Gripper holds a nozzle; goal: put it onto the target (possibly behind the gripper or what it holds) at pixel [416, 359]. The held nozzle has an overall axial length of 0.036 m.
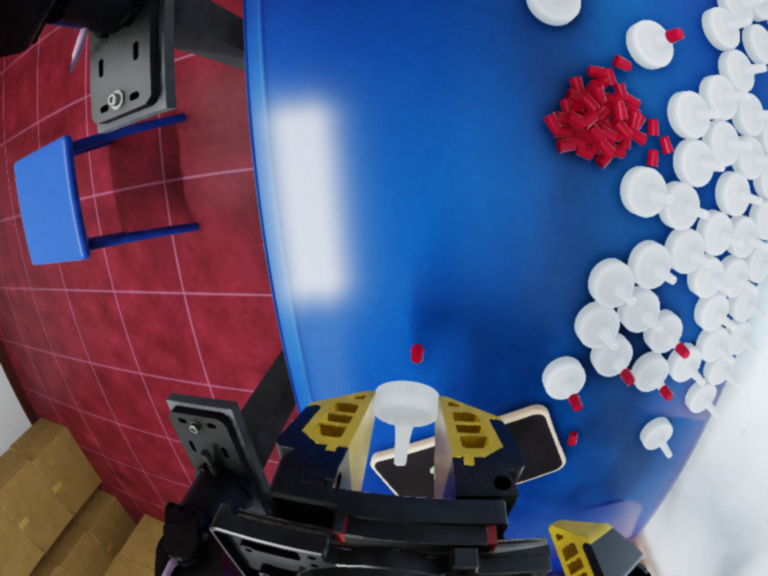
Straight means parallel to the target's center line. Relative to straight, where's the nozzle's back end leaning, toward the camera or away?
It's leaning away from the camera.

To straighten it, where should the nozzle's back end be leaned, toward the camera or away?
It should be leaned toward the camera.

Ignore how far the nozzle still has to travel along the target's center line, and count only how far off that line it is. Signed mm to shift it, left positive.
-3.1 mm

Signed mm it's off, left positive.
3.1 mm
